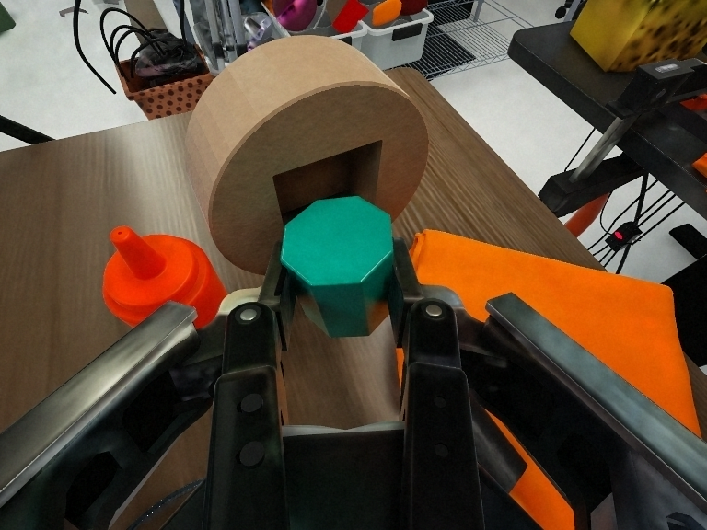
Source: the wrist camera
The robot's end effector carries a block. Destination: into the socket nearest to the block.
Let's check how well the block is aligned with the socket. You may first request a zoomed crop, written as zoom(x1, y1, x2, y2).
zoom(180, 130, 490, 440)
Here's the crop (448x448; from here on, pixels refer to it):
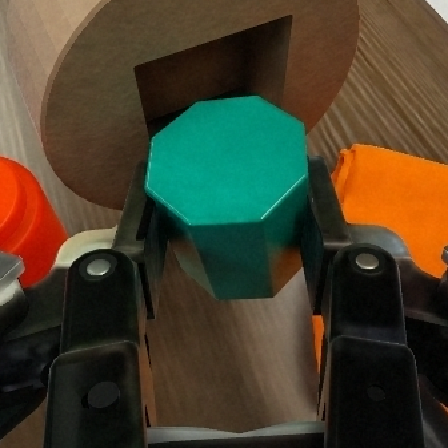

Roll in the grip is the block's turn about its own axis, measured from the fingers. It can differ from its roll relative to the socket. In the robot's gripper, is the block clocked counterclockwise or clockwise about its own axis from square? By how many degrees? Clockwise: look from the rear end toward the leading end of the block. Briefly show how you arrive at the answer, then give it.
Across its leading end, its midline runs from (204, 152) to (268, 145)
Square in the fingers, that would run from (204, 149) to (268, 148)
So it's rolled about 7° counterclockwise
Answer: counterclockwise, 7°

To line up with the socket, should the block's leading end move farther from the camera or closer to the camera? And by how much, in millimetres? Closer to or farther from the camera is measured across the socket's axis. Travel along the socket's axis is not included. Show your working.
Leading end at (236, 148), socket at (219, 104)
Gap along the axis ≈ 8.0 mm
Pushed straight in, it lands at (223, 129)
Its miss has a component of 23.3 px farther from the camera
Scale that way ≈ 2.14 px/mm
Offset = 23.3 / 2.14 = 10.9 mm
Answer: closer, 10.9 mm

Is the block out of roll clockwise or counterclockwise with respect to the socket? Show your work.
Across its leading end, its midline runs from (204, 152) to (268, 145)
Matched to the socket, that would run from (204, 149) to (268, 148)
So it's rolled about 7° counterclockwise
Answer: counterclockwise

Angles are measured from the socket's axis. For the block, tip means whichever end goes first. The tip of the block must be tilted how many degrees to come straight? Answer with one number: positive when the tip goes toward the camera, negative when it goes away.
+13°

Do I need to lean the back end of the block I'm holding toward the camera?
No.

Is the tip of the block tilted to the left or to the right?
The tip is tilted to the right.

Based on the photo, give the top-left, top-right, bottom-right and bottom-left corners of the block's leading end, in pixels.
(190, 101), (262, 93), (272, 187), (215, 192)

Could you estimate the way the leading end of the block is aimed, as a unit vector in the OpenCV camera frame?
[-0.04, -0.81, 0.58]

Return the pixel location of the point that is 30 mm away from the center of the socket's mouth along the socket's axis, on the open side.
(274, 185)

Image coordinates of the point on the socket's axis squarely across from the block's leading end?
(233, 124)

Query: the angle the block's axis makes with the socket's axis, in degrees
27°
